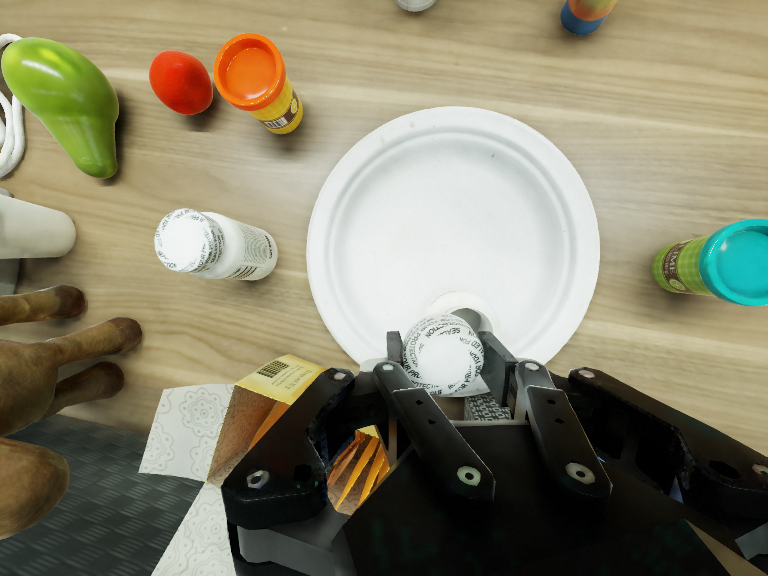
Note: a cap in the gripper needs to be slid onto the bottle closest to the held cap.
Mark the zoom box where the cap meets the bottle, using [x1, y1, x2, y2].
[320, 240, 500, 420]
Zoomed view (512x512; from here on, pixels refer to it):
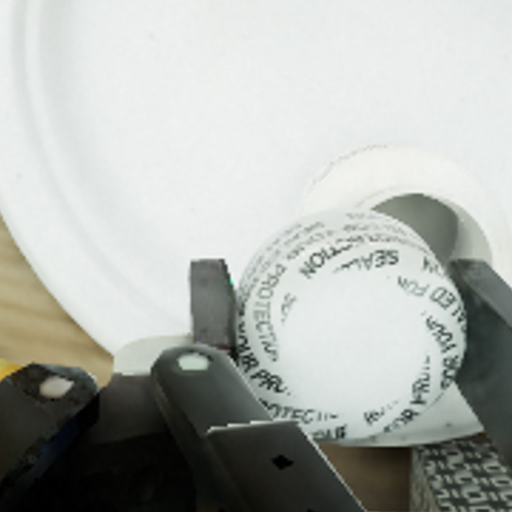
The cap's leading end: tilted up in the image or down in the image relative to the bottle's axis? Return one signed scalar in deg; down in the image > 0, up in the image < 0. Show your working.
Leading end at (338, 298)
10 mm back along its center line: (348, 326)
If it were straight, that would be at (342, 309)
The difference has a component of 17.3 px down in the image
At about 5.61 px/mm, that's 17.3 / 5.61 = 3.1 mm
Its rear end leans asin(3.1 / 10) = 18° that way, so its leading end points up in the image
Final answer: -18
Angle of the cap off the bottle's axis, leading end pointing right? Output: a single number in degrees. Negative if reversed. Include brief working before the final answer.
Leading end at (338, 298)
10 mm back along its center line: (348, 326)
If it were straight, that would be at (342, 309)
The difference has a component of 6.6 px right
At about 5.71 px/mm, that's 6.6 / 5.71 = 1.2 mm
Its rear end leans asin(1.2 / 10) = 7° that way, so its leading end points left
Final answer: -7
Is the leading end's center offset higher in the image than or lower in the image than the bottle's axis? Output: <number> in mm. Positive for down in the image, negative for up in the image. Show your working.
Leading end at (338, 298), bottle at (417, 266)
Gap along the axis ≈ 6.6 mm
Pushed straight on, it lands at (336, 292)
Its miss has a component of 26.8 px down in the image
Scale that way ≈ 5.12 px/mm
Offset = 26.8 / 5.12 = 5.2 mm
Final answer: +5.2
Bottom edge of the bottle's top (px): (417, 348)
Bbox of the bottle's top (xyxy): [334, 185, 501, 347]
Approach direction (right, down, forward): [0.12, -0.01, 0.99]
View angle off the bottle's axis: 12°
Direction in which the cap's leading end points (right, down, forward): [0.00, -0.32, 0.95]
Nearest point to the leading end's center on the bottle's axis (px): (422, 272)
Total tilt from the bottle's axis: 19°
